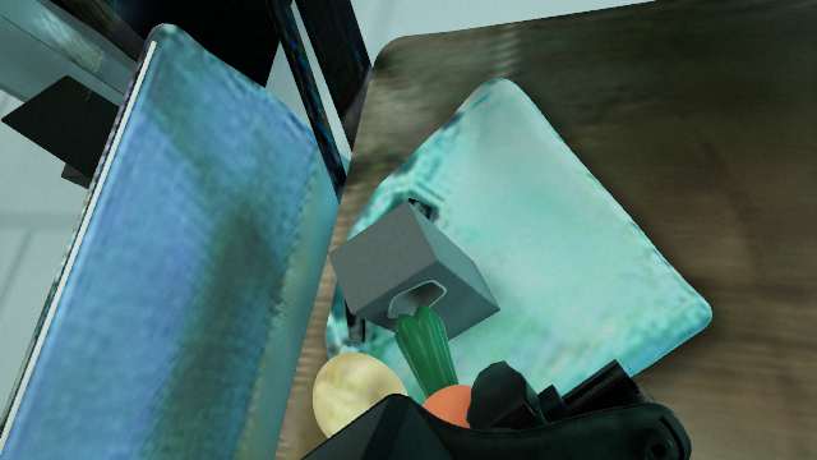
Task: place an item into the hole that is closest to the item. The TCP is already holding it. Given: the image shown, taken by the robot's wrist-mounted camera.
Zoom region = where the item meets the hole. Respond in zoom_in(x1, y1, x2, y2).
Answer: zoom_in(300, 230, 530, 460)
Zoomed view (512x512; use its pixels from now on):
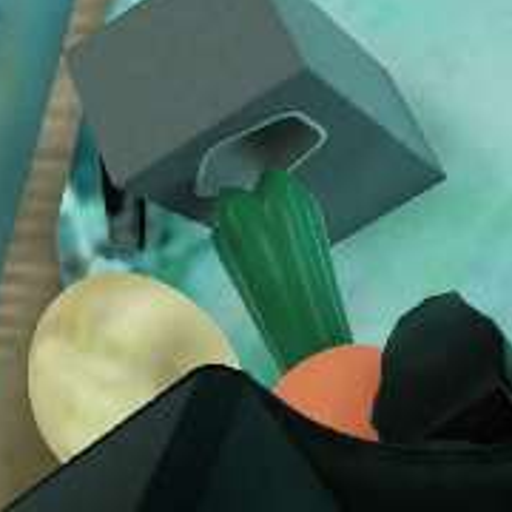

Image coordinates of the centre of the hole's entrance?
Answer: [259, 156]

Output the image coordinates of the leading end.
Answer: [253, 195]

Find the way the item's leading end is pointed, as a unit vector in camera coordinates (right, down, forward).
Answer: [-0.33, -0.67, 0.67]

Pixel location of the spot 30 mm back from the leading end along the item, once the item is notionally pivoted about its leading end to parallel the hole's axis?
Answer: [332, 371]

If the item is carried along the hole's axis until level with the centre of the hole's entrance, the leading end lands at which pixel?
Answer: [239, 165]

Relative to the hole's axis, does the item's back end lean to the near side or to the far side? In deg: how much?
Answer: near side, 10°

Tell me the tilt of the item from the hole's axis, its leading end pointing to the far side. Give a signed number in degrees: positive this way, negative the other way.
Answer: 10

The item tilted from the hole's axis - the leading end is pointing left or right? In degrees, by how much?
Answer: 0°
